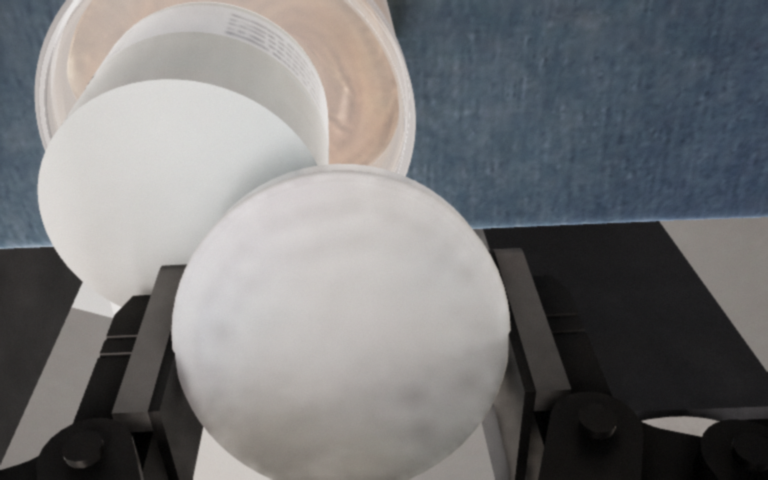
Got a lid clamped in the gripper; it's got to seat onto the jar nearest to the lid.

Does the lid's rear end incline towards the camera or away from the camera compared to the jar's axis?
towards
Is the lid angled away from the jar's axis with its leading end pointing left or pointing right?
right
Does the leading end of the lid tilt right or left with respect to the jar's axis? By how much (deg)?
right, 5°
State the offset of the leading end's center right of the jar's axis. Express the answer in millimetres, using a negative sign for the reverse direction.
28
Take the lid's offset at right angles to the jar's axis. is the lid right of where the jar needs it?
yes
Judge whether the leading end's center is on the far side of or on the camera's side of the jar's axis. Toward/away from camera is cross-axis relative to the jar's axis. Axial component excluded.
far side
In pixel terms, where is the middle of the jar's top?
[186, 214]
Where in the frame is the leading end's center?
[343, 320]
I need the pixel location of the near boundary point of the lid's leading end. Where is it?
[369, 165]
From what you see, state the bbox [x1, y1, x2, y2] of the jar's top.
[36, 77, 330, 325]
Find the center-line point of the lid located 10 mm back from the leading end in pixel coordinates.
[342, 340]
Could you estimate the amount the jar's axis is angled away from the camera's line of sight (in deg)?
32°
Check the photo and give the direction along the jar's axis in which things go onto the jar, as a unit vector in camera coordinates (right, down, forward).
[-0.07, -0.54, 0.84]
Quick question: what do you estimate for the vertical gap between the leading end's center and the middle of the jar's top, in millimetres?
14 mm
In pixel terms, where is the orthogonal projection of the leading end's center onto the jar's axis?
[173, 261]
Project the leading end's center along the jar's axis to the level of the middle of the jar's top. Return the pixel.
[341, 271]
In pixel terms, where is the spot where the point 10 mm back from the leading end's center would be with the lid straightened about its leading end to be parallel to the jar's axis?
[344, 361]
